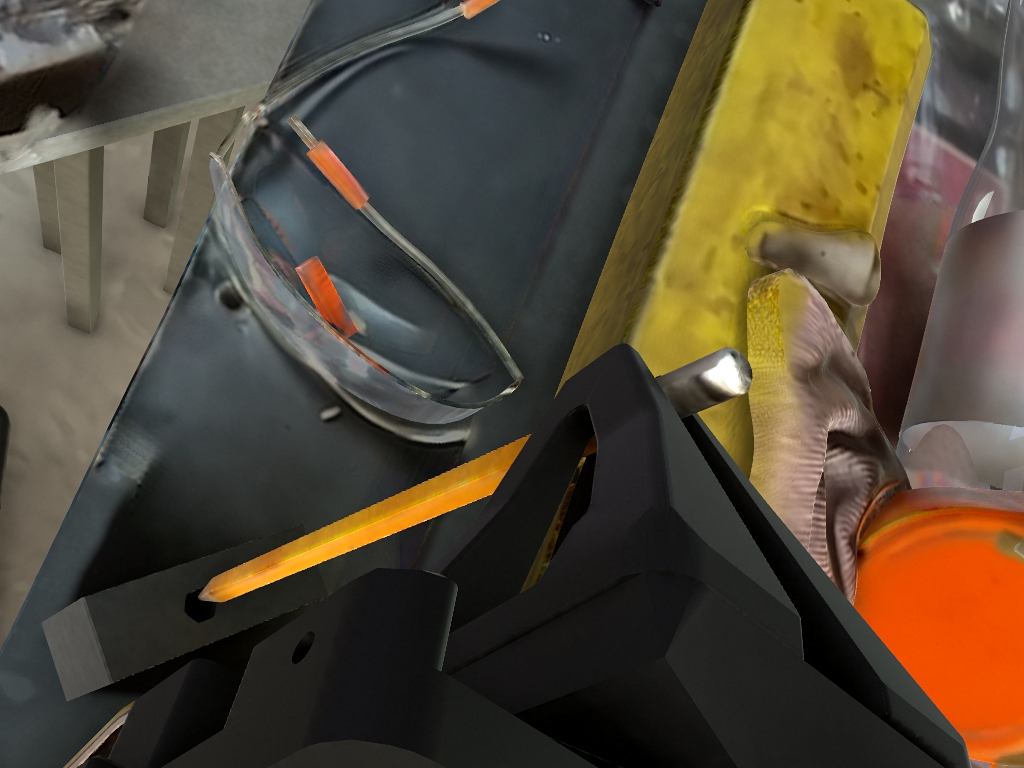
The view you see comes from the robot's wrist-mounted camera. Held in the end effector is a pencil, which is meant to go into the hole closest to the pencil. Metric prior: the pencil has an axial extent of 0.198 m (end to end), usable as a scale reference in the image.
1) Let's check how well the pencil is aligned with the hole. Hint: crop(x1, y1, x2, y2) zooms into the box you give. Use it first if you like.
crop(150, 540, 250, 640)
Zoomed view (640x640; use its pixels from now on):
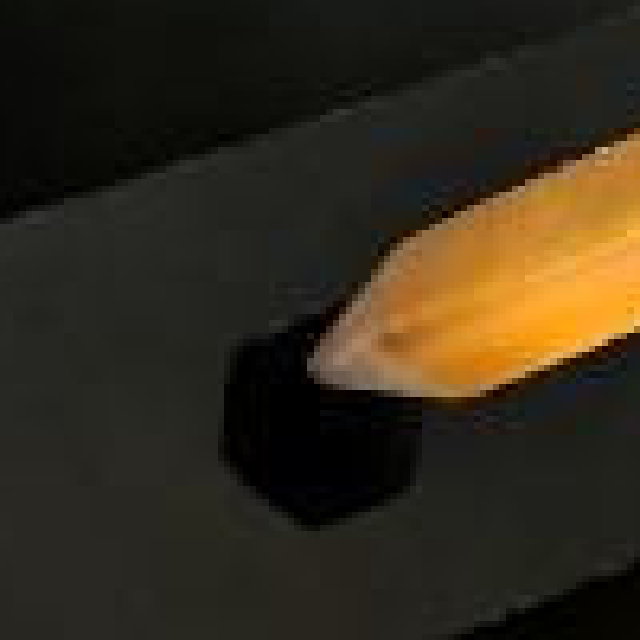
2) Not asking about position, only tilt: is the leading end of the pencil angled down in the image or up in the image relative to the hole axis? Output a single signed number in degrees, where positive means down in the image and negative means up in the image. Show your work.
Leading end at (314, 371)
30 mm back along its center line: (600, 250)
If it were straight, that would be at (600, 231)
The difference has a component of 17.0 px down in the image
At about 24.03 px/mm, that's 17.0 / 24.03 = 0.7 mm
Its back end leans asin(0.7 / 30) = 1° that way, so its leading end points up in the image
Answer: -1
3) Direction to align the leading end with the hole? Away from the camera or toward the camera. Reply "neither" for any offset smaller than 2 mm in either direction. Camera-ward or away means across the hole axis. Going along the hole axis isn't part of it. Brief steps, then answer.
Leading end at (314, 371), hole at (324, 415)
Gap along the axis ≈ 1.8 mm
Pushed straight in, it lands at (298, 379)
Its miss has a component of 8.2 px toward the camera
Scale that way ≈ 21.53 px/mm
Offset = 8.2 / 21.53 = 0.4 mm
Answer: neither
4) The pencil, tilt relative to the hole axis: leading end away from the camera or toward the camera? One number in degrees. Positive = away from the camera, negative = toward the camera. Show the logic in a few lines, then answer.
If it were straight, the pencil would be seen about 25° from end-on
It's seen about 24° from end-on
Its back end leans 25 - 24 = 1° toward the camera, so its leading end points away from the camera
Answer: 1
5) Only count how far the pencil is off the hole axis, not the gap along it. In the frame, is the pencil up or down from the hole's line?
It's up from the line in the frame.
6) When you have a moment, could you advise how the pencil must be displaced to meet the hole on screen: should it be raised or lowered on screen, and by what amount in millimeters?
Lowered, 2.0 mm
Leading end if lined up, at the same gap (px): (339, 408)
